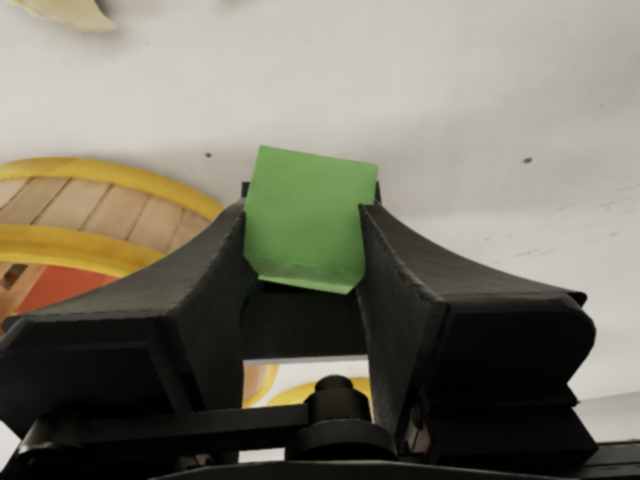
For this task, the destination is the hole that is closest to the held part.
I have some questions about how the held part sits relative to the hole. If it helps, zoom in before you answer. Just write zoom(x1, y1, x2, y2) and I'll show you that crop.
zoom(200, 130, 410, 340)
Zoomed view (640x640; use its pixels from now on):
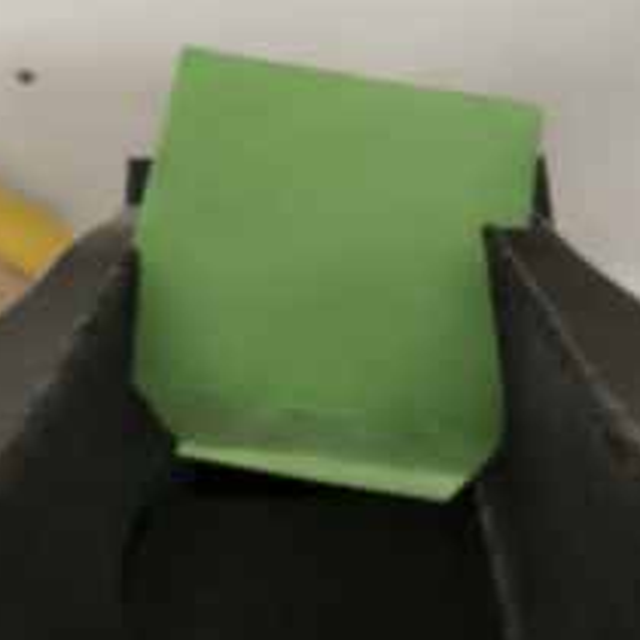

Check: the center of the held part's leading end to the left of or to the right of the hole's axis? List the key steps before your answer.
Leading end at (325, 341), hole at (340, 348)
Gap along the axis ≈ 1.9 mm
Pushed straight in, it lands at (325, 347)
Its miss has a component of 15.0 px to the left
Scale that way ≈ 8.09 px/mm
Offset = 15.0 / 8.09 = 1.9 mm
So: Left

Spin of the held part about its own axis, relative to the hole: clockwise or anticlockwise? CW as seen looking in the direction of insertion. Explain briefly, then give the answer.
Across its leading end, its midline runs from (183, 318) to (467, 364)
Matched to the hole, that would run from (180, 345) to (468, 337)
So it's rolled about 11° clockwise
So: Clockwise

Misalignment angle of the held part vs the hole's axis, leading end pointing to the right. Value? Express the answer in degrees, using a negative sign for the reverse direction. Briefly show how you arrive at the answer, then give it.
Leading end at (325, 341)
30 mm back along its center line: (325, 246)
If it were straight, that would be at (329, 218)
The difference has a component of 2.3 px to the left
At about 10.64 px/mm, that's 2.3 / 10.64 = 0.2 mm
Its back end leans asin(0.2 / 30) = 0° that way
So: 0

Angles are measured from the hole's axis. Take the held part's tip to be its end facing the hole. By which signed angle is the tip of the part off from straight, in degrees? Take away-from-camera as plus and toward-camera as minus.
+6°

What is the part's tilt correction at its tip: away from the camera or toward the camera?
The tip needs 6° toward the camera.

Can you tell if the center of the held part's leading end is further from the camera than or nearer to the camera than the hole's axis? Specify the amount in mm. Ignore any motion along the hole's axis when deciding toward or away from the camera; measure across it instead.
0.1 mm further

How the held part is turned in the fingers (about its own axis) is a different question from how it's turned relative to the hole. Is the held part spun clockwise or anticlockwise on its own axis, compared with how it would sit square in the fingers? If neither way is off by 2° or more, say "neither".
Clockwise

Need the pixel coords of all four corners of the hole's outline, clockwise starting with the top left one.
(187, 219), (480, 215), (508, 491), (179, 501)

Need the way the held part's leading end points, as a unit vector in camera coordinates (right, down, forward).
[-0.04, 0.30, 0.95]
